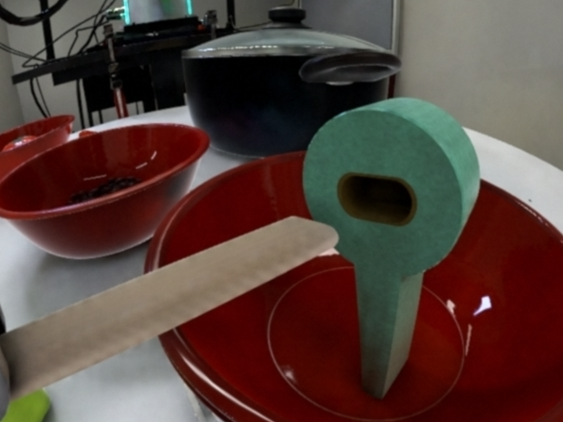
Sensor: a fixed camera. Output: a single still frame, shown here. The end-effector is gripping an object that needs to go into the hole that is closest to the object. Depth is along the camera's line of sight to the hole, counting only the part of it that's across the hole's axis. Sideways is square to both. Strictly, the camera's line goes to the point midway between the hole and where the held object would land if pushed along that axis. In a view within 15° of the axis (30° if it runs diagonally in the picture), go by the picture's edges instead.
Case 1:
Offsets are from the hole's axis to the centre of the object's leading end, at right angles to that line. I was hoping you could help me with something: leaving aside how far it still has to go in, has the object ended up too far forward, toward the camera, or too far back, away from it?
back
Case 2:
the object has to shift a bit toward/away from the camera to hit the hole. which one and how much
toward, 1 mm
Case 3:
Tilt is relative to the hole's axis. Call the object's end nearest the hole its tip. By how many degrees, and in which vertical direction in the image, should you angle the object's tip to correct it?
10° up
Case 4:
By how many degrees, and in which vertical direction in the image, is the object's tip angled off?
10° down
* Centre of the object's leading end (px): x=314, y=230
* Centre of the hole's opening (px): x=375, y=199
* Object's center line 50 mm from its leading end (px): x=46, y=344
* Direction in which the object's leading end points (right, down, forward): [0.74, -0.32, 0.59]
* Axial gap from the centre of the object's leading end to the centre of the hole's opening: 22 mm
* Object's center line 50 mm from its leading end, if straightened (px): x=79, y=402
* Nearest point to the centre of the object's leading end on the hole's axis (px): x=326, y=239
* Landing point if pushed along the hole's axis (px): x=364, y=192
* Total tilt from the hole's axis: 10°
